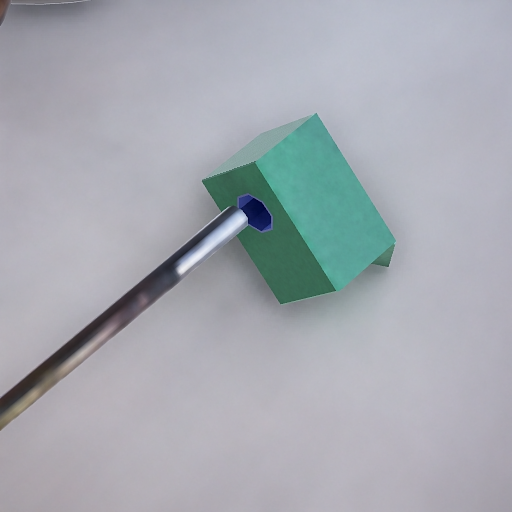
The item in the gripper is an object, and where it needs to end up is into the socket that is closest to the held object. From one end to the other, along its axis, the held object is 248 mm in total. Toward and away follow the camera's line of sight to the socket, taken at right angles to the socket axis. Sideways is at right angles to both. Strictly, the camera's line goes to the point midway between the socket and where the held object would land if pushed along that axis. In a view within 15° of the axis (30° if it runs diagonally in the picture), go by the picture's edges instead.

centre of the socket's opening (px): (254, 213)
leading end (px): (239, 215)
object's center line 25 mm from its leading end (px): (181, 263)
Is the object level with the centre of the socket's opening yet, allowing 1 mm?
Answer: no
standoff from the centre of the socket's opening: 7 mm
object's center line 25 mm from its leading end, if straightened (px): (181, 261)
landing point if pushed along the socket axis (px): (253, 203)
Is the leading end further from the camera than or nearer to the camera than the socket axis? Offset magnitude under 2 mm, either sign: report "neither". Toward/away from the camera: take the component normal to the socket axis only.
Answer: nearer
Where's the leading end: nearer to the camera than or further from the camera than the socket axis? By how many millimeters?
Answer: 3 mm nearer
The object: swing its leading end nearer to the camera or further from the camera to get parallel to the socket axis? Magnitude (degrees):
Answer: 2.0 degrees further
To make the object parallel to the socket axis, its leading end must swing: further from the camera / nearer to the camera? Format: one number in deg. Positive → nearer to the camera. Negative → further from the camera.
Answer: -2.0
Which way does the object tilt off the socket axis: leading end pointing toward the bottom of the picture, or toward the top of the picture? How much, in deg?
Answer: 0.5 degrees up
